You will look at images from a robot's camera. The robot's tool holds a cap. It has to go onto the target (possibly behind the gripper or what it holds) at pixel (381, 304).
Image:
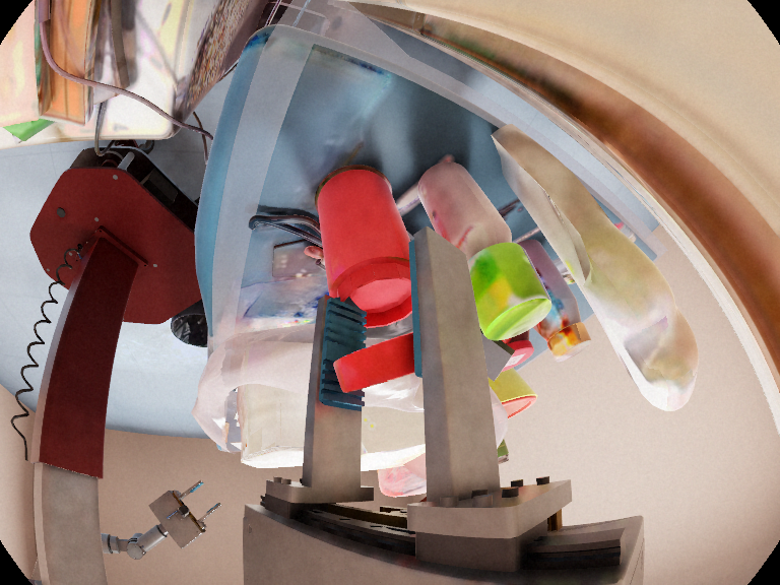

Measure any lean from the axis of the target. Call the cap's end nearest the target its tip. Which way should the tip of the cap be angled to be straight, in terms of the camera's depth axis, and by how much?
Away from the camera, 21°
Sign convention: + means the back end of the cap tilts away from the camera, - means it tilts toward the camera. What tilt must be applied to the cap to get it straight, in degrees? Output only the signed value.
-21
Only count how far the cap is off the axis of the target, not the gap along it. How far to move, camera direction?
19.5 mm away from the camera.
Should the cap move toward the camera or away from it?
away
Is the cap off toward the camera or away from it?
toward
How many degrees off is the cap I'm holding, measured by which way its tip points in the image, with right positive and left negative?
-3°
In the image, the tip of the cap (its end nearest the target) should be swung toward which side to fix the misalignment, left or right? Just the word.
right
